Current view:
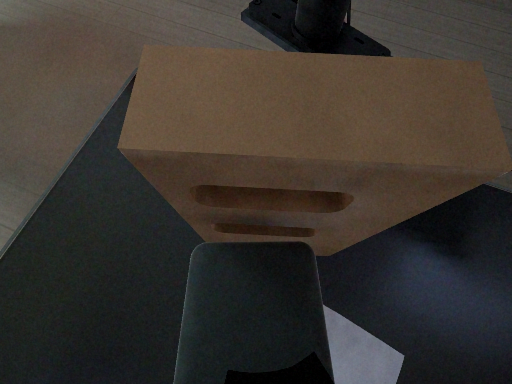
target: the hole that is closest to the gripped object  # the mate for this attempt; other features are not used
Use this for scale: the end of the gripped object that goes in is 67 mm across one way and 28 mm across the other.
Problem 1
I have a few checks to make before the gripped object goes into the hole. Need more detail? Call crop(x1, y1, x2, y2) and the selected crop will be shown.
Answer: crop(100, 84, 400, 384)
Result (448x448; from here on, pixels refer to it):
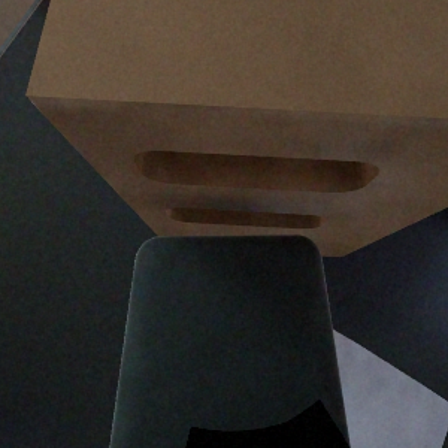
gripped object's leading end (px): (228,243)
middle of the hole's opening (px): (245,219)
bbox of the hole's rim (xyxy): [162, 206, 332, 229]
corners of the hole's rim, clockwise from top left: (162,206), (332,216), (317,229), (172,221)
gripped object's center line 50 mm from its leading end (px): (229,392)
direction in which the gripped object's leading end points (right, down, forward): [-0.01, -0.80, 0.59]
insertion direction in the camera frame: [0.05, -0.94, 0.35]
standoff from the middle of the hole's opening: 13.8 mm
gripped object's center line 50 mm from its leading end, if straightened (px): (220,391)
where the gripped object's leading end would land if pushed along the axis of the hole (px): (230,208)
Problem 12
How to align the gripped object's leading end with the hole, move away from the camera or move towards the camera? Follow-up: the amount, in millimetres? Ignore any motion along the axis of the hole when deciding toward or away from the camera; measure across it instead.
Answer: Can't tell exactly from this view: probably between 13.0 mm away and 27.0 mm away. I'd look again from closer, or from another side.
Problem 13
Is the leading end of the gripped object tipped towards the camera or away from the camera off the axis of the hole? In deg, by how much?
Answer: away, 16°
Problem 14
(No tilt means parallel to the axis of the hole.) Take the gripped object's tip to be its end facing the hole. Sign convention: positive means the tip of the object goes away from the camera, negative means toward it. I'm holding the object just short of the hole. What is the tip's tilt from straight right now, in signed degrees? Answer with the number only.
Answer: 16
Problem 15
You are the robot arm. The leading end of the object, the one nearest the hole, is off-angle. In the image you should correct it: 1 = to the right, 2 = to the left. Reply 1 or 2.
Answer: 1
